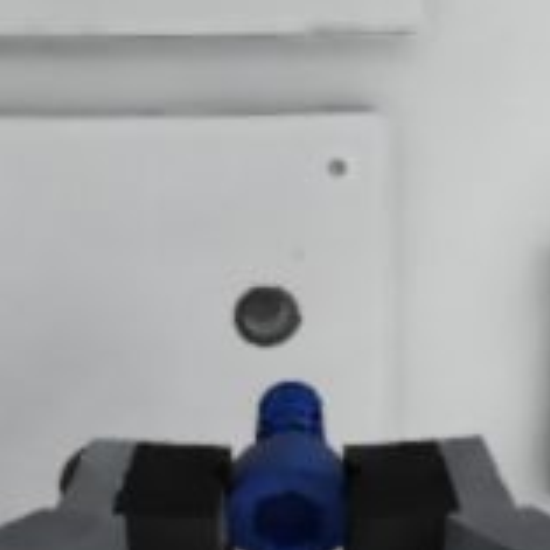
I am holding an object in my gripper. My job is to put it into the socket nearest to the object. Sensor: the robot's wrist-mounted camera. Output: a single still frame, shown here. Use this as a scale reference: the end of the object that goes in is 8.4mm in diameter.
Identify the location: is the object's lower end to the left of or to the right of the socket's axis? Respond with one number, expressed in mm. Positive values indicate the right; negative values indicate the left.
-1.5
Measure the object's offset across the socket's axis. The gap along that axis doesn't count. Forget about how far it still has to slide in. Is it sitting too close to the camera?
Yes
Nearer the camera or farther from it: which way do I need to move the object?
Farther from it.
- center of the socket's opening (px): (266, 316)
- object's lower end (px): (290, 407)
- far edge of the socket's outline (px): (274, 336)
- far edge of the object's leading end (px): (300, 433)
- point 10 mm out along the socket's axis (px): (273, 333)
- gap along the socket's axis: 52.6 mm
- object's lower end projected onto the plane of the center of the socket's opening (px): (251, 297)
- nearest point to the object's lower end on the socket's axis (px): (312, 432)
